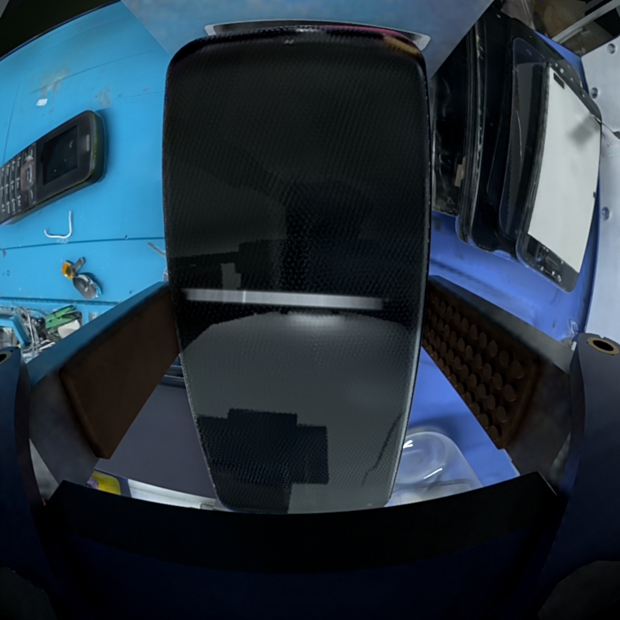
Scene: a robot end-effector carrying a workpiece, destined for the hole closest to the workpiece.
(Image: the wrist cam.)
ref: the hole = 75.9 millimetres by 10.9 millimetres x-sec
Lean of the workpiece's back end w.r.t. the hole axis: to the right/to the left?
right
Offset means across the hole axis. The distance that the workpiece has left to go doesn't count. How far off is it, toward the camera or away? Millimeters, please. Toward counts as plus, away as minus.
+18 mm
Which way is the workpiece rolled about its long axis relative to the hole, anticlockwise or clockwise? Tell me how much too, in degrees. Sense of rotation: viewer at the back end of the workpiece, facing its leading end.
clockwise, 1°
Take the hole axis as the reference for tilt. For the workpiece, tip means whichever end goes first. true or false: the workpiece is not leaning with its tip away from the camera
true
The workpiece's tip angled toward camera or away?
toward
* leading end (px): (295, 32)
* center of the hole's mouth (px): (316, 29)
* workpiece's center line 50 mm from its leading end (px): (296, 186)
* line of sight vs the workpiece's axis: 55°
